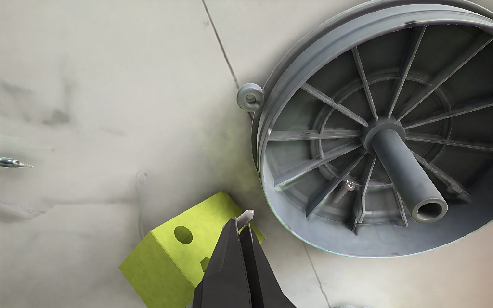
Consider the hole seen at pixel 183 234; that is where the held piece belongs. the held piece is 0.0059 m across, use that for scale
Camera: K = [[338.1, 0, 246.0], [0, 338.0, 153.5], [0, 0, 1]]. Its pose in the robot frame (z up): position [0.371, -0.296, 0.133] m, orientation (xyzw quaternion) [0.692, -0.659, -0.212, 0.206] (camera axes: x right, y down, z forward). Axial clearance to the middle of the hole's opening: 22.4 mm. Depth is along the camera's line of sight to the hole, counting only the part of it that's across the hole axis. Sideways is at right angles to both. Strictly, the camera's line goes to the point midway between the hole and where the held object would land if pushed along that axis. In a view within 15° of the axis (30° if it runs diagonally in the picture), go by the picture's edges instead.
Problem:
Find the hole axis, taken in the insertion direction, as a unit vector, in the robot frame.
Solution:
[-0.82, 0.57, 0.00]

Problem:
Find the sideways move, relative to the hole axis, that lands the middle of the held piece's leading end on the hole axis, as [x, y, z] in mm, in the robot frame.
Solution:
[3.8, 5.4, -11.7]

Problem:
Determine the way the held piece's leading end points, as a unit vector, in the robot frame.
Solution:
[-0.83, 0.56, -0.07]

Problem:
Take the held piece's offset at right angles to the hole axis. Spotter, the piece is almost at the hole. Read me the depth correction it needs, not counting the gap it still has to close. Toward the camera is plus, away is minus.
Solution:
-7.5 mm
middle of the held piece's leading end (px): (227, 233)
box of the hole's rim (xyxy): [174, 225, 192, 244]
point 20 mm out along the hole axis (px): (211, 205)
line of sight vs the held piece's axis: 47°
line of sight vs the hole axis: 46°
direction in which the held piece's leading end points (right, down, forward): [-0.59, 0.61, 0.53]
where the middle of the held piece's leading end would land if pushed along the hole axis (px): (193, 265)
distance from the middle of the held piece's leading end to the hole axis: 13.4 mm
